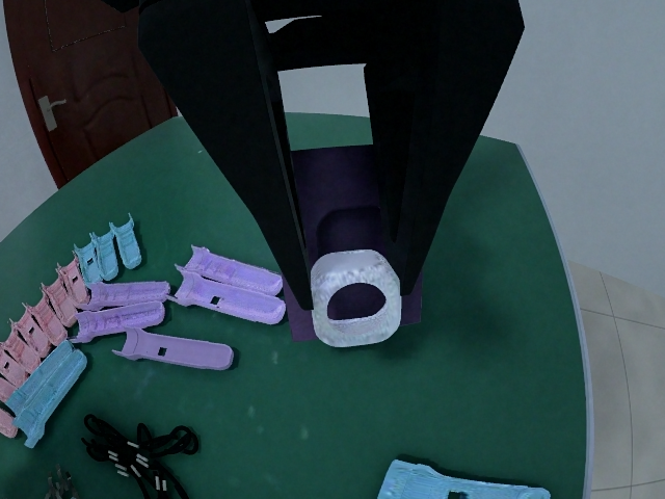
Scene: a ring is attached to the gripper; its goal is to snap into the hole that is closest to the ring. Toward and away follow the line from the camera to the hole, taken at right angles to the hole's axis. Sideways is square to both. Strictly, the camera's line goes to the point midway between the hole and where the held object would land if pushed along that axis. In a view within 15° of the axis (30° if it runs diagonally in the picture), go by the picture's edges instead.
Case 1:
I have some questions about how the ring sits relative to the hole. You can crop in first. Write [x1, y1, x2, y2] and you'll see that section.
[190, 160, 410, 380]
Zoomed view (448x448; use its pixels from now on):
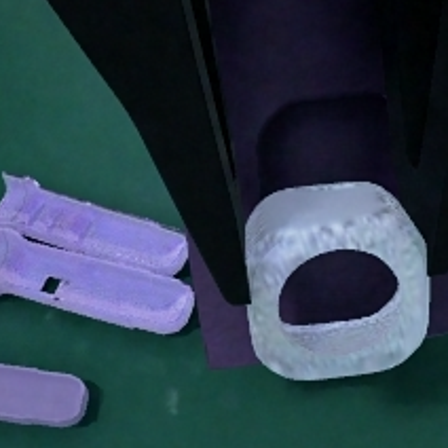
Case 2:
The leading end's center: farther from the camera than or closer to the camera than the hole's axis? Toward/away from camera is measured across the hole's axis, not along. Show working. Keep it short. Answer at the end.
Leading end at x=327, y=260, hole at x=338, y=172
Gap along the axis ≈ 15.3 mm
Pushed straight in, it lands at x=312, y=226
Its miss has a component of 33.8 px farther from the camera
Scale that way ≈ 5.02 px/mm
Offset = 33.8 / 5.02 = 6.7 mm
Answer: Farther
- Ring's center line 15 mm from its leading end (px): x=340, y=306
